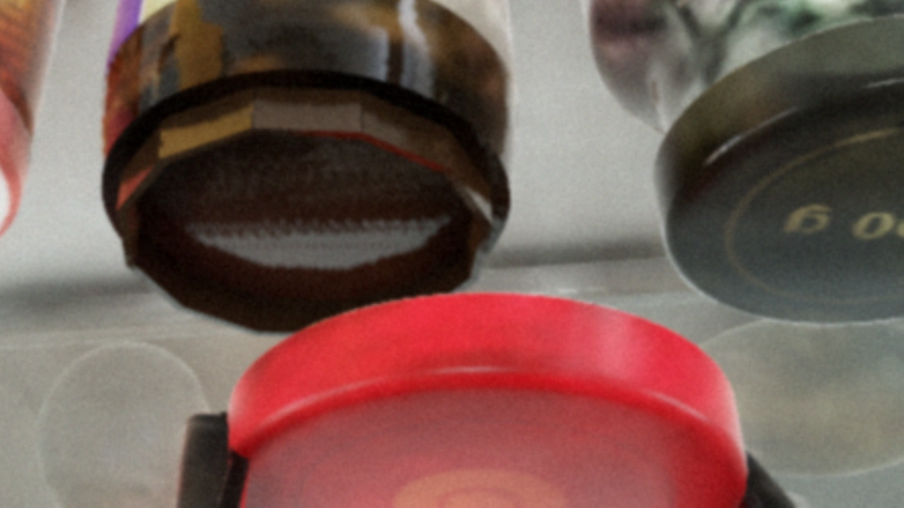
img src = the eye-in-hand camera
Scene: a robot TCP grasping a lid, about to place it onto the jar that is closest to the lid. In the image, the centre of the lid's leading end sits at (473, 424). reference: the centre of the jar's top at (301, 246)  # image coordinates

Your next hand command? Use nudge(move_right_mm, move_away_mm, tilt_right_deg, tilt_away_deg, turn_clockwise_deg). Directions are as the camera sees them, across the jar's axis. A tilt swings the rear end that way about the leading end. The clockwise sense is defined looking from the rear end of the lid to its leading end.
nudge(-23.7, 6.3, 0, 1, 0)
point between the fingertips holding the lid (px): (450, 482)
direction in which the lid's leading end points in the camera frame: [0.06, -0.77, 0.64]
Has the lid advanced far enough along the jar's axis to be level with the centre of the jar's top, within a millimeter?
no
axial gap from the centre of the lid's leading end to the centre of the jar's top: 32.4 mm
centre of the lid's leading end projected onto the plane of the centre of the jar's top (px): (460, 221)
